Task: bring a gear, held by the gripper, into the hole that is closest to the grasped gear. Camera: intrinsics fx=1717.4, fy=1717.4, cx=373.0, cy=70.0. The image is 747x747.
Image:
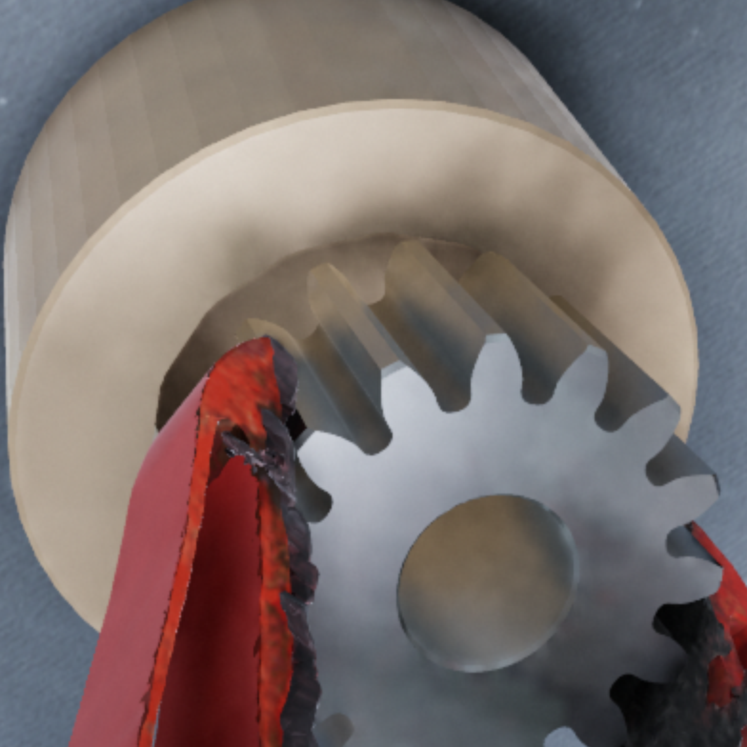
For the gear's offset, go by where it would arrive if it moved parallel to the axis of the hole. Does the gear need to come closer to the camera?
No.
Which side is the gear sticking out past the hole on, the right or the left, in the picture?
right
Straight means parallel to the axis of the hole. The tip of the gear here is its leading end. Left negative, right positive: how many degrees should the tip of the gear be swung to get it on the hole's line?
6.1°
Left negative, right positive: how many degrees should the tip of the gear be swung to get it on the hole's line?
6.1°
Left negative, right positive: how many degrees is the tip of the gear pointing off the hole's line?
-6.1°
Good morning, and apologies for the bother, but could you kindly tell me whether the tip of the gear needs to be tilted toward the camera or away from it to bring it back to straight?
Toward
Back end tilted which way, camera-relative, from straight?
Toward the camera.
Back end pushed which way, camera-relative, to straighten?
Away from the camera.
